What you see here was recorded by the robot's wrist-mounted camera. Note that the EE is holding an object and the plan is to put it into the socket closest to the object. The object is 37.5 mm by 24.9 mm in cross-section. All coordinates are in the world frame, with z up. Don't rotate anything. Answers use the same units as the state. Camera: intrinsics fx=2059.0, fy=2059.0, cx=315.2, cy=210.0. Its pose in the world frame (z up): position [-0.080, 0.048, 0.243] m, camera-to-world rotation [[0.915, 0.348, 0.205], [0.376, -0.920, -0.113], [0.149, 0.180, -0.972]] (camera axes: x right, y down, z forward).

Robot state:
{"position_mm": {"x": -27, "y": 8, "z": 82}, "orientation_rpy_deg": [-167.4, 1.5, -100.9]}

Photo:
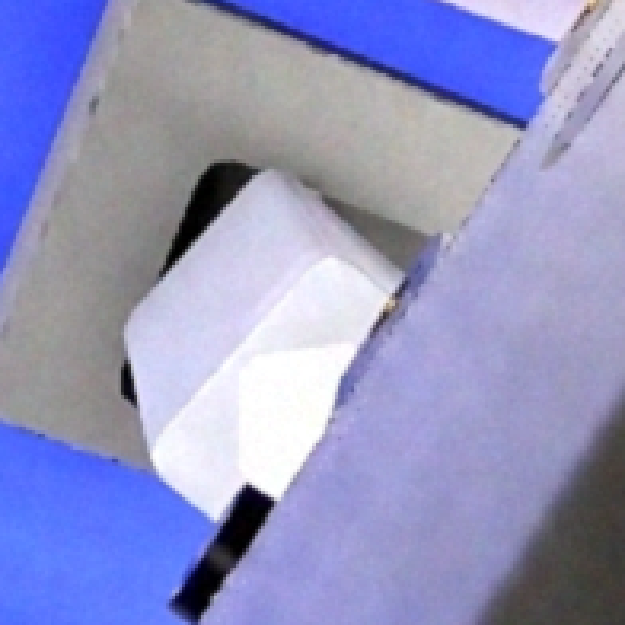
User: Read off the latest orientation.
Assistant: [-167.4, 1.5, -100.9]
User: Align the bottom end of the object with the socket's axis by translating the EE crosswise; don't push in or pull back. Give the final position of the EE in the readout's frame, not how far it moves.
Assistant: {"x": -26, "y": 10, "z": 82}
